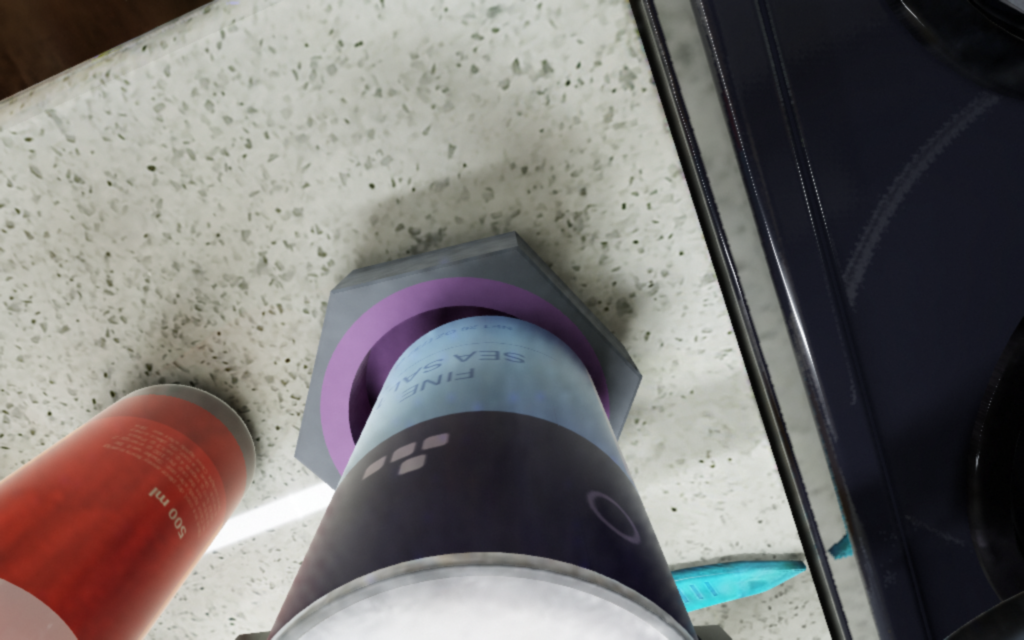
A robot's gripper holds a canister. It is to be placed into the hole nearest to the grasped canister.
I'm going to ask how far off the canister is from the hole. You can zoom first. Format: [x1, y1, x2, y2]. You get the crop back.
[290, 150, 780, 640]
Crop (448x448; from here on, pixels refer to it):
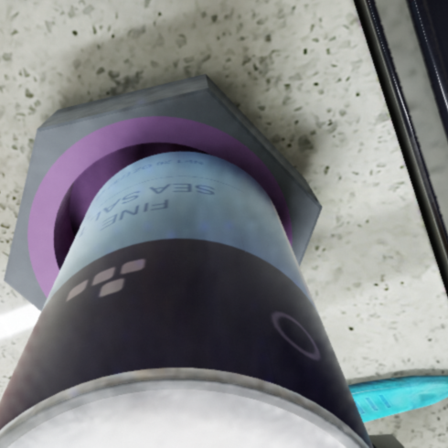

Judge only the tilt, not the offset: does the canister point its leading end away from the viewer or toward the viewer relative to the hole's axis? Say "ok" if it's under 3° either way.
ok

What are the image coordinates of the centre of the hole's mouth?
(160, 244)

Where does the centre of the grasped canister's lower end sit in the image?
(182, 248)

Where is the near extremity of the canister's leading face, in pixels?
(189, 151)

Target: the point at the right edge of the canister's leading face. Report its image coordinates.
(282, 254)

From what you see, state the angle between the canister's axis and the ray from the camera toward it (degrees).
26

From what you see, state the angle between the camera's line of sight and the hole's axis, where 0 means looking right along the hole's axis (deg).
26

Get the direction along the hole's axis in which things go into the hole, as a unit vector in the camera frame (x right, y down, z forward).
[-0.02, -0.29, 0.96]

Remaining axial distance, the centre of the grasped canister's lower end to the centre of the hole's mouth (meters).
0.0017 m

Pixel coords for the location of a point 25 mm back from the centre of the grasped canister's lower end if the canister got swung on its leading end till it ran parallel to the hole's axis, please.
(181, 278)

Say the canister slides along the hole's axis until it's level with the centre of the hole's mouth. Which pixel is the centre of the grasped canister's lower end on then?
(182, 246)
